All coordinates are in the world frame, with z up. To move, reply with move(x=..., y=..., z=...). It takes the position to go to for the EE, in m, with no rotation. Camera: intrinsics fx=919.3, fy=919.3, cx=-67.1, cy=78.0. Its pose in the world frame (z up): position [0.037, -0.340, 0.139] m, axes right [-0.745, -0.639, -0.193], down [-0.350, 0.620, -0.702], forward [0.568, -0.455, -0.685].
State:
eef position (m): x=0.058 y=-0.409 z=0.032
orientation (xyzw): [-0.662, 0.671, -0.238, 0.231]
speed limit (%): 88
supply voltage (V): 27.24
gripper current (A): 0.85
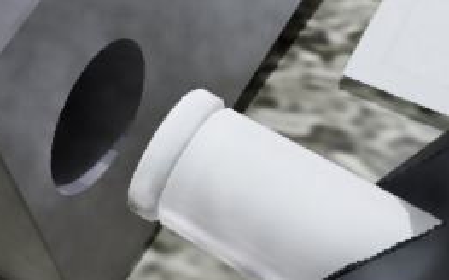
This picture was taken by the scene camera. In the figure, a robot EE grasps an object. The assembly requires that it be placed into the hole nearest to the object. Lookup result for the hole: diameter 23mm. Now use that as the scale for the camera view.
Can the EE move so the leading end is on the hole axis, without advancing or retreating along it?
move(x=0.058, y=-0.409, z=0.032)
